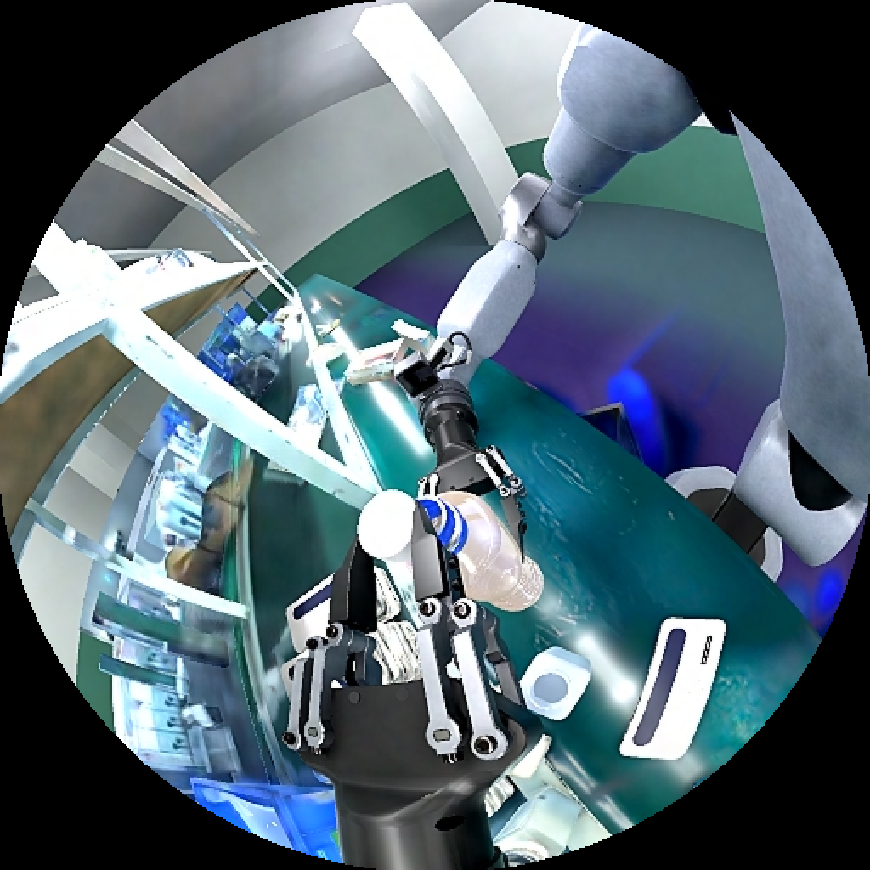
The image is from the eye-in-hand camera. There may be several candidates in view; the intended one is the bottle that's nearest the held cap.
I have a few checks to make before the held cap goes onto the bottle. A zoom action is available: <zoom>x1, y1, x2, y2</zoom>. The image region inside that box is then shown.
<zoom>310, 420, 480, 590</zoom>
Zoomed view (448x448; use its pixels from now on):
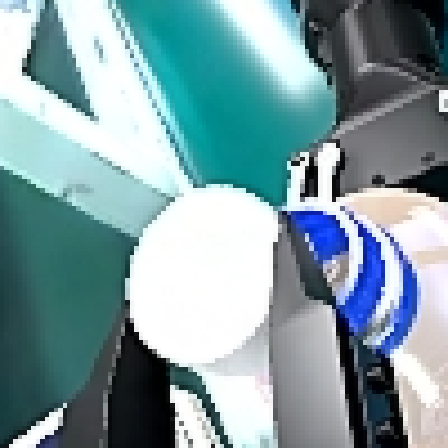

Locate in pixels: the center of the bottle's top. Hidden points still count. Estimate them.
(294, 265)

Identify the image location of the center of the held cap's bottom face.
(241, 292)

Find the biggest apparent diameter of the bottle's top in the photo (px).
145 px

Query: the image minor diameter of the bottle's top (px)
116 px

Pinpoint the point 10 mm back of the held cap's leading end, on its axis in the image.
(213, 278)

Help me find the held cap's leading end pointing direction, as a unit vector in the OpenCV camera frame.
[0.45, 0.51, 0.73]

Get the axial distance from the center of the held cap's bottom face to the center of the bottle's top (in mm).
2 mm

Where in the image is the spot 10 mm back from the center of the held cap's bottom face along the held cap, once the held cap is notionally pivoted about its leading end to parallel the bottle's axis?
(213, 275)

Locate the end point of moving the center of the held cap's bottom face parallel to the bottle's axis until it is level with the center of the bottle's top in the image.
(246, 295)

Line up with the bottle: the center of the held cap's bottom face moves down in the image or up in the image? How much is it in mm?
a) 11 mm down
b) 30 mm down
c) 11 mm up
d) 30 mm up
c

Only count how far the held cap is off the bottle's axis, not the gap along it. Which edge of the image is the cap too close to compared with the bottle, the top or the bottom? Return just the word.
bottom

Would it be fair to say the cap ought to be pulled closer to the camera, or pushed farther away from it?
pulled

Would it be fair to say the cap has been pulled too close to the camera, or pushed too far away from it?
pushed

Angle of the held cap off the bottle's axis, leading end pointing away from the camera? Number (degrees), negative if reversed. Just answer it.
3
